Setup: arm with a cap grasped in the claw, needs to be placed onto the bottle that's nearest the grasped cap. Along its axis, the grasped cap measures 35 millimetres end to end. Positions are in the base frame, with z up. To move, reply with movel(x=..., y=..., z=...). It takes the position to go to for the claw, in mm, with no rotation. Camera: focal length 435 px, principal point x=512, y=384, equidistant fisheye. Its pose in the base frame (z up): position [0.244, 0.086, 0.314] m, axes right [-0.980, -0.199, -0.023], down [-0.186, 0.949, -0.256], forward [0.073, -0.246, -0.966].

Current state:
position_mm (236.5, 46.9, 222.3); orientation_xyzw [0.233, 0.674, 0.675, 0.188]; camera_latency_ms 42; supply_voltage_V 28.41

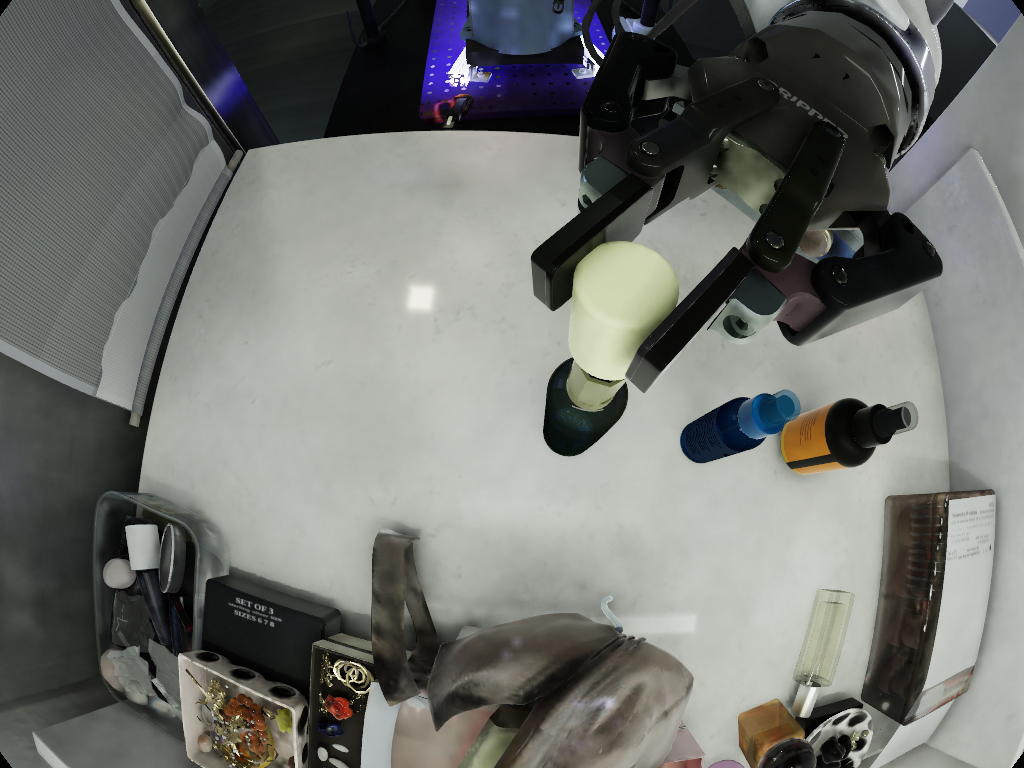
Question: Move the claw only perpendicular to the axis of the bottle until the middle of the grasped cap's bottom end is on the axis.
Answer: movel(x=234.7, y=45.0, z=222.3)
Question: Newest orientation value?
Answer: [0.233, 0.674, 0.675, 0.188]
